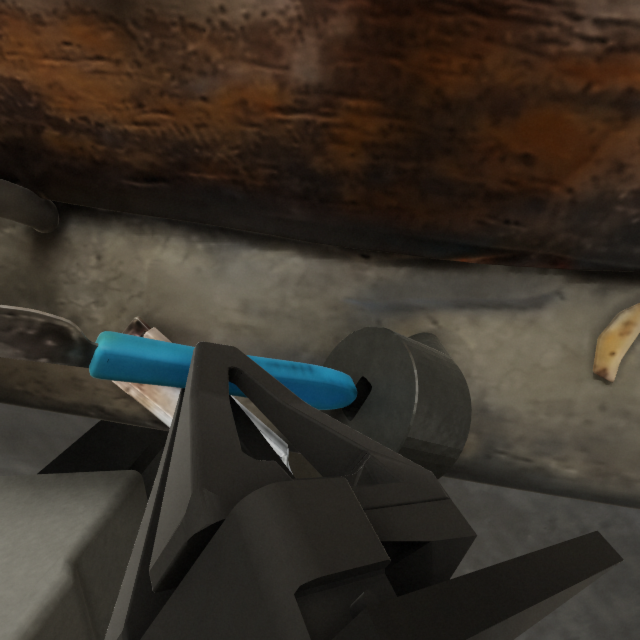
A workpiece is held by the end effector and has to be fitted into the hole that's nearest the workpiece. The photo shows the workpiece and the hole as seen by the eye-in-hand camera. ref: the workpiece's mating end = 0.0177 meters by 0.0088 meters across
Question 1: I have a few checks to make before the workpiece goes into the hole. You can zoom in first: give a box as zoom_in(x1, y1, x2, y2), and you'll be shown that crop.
zoom_in(270, 310, 400, 440)
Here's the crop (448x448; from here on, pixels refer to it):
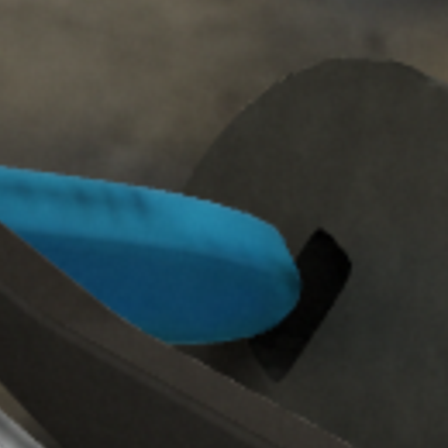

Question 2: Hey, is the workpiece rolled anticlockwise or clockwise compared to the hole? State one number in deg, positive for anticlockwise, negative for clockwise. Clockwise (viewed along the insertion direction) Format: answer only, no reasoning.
-15.5

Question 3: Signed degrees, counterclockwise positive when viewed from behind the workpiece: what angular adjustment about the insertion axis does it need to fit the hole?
+15.5
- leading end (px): [282, 287]

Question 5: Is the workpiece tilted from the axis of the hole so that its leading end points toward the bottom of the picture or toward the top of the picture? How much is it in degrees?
up, 5.8°

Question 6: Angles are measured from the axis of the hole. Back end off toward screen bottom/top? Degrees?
Toward screen bottom, 5.8°

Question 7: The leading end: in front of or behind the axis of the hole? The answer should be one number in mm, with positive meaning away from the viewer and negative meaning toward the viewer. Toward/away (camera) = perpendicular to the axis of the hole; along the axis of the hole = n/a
1.7

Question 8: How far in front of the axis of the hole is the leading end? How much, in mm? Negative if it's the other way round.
-1.7

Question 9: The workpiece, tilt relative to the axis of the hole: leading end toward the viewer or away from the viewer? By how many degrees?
away, 2.0°

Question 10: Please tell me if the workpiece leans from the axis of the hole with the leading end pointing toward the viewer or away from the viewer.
away
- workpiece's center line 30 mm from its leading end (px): [81, 258]
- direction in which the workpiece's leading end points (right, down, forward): [0.78, 0.21, 0.60]
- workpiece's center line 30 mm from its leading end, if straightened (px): [83, 229]
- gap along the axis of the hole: 1.8 mm
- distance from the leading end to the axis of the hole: 2.2 mm
